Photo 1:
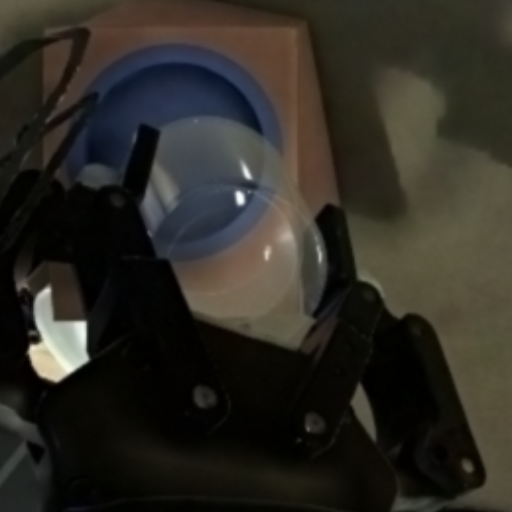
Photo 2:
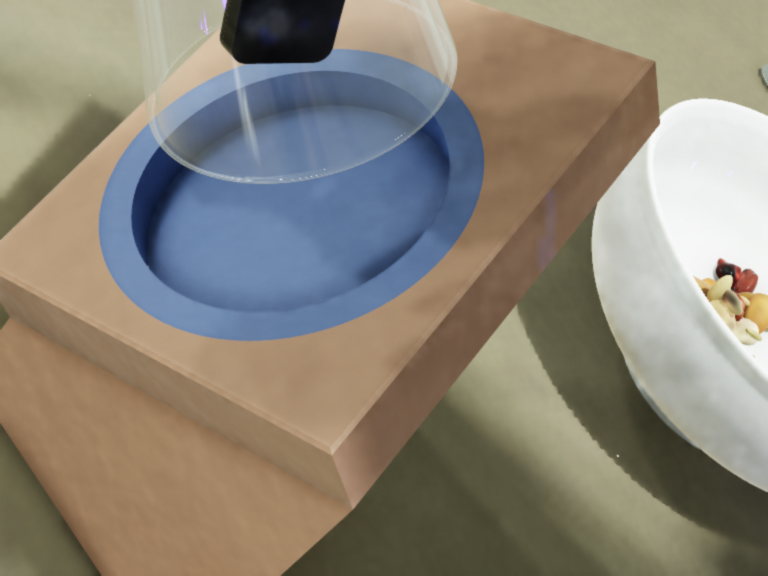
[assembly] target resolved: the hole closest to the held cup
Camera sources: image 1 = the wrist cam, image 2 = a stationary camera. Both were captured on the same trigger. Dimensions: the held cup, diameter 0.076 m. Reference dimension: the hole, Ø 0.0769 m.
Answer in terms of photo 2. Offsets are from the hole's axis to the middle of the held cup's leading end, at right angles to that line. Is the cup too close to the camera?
No.
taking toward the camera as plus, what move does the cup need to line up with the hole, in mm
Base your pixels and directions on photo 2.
+23.5 mm
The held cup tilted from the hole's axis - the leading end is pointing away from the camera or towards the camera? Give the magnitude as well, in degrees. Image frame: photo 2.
towards, 5 deg
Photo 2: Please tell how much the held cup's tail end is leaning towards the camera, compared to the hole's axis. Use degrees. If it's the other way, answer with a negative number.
-5
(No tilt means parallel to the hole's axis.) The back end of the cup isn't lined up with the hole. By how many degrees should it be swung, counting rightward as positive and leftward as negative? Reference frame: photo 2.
-3°
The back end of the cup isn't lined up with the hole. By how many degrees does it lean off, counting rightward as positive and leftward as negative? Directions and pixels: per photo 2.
+3°
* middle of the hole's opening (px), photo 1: (174, 153)
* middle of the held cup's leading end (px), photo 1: (204, 209)
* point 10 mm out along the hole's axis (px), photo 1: (174, 153)
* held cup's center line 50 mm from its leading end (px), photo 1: (221, 242)
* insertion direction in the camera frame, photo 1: [-0.16, -0.06, 0.99]
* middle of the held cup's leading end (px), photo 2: (301, 81)
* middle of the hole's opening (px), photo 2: (288, 183)
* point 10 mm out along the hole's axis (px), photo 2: (278, 153)
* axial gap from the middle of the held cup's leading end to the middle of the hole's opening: 8.2 mm
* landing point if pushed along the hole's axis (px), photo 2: (309, 106)
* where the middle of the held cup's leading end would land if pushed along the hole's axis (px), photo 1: (203, 206)
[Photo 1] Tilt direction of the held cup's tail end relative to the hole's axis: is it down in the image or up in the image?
down
